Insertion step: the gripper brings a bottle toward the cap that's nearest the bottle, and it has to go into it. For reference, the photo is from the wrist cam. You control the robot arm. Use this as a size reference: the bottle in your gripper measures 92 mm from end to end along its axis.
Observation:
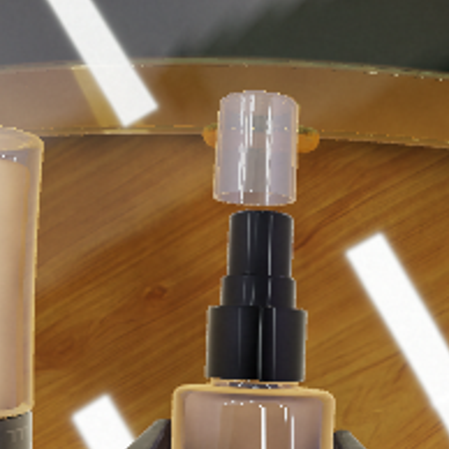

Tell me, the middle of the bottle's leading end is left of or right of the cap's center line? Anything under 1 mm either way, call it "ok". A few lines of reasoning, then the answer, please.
Leading end at [261, 216], cap at [254, 198]
Gap along the axis ≈ 4.4 mm
Pushed straight in, it lands at [262, 197]
Its miss has a component of 7.9 px right
Scale that way ≈ 4.29 px/mm
Offset = 7.9 / 4.29 = 1.8 mm
Final answer: right

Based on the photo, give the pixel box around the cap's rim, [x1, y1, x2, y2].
[216, 192, 291, 205]

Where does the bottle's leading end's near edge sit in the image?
[262, 208]

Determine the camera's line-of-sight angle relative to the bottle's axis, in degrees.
78°

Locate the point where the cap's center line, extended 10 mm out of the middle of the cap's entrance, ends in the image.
[252, 240]

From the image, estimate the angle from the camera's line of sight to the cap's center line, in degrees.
80°

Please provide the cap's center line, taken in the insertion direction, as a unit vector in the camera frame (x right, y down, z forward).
[0.04, -1.00, -0.08]

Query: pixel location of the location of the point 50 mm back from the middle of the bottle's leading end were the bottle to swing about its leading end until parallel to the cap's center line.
[252, 430]

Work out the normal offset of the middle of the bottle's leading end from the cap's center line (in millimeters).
3.0 mm
